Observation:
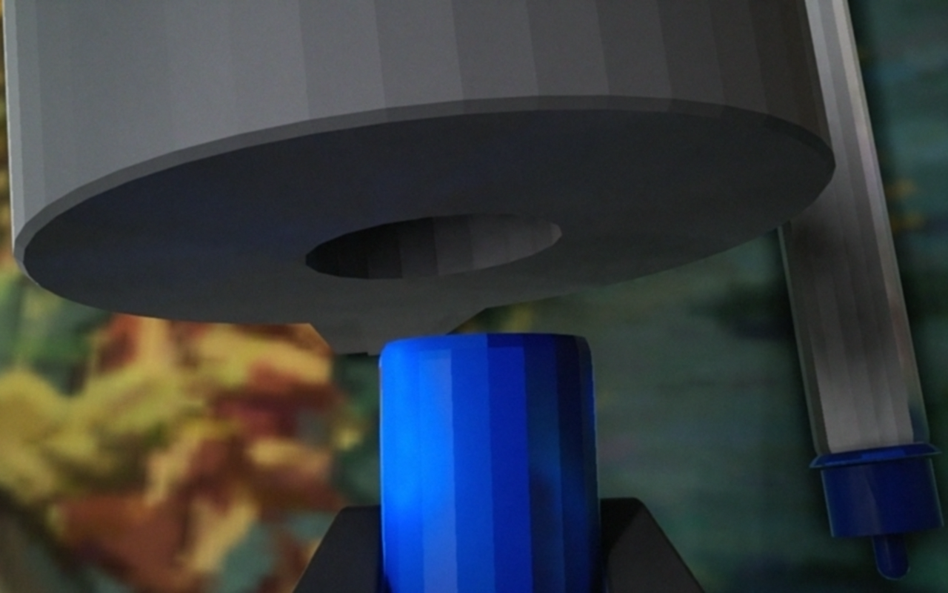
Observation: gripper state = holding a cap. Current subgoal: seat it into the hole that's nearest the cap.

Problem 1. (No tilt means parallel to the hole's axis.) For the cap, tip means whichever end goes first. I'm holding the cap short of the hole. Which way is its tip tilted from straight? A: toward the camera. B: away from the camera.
A

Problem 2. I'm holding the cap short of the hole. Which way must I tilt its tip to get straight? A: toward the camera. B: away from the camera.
B

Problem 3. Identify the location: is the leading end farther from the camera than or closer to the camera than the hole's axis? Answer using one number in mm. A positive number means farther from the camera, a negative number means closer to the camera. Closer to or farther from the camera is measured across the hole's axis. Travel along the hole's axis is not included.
-2.0

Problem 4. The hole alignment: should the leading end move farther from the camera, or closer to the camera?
farther

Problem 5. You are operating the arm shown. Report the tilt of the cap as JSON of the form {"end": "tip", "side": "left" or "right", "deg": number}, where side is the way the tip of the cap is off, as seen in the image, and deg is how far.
{"end": "tip", "side": "right", "deg": 5.0}
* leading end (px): [485, 342]
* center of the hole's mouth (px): [434, 249]
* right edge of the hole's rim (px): [562, 234]
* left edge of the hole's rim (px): [305, 264]
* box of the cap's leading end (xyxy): [378, 331, 592, 351]
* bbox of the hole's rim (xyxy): [305, 213, 560, 279]
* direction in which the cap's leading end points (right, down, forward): [-0.03, -0.99, 0.13]
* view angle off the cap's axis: 85.1°
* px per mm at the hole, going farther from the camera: 2.7
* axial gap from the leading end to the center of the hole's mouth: 8.7 mm
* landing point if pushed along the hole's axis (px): [473, 239]
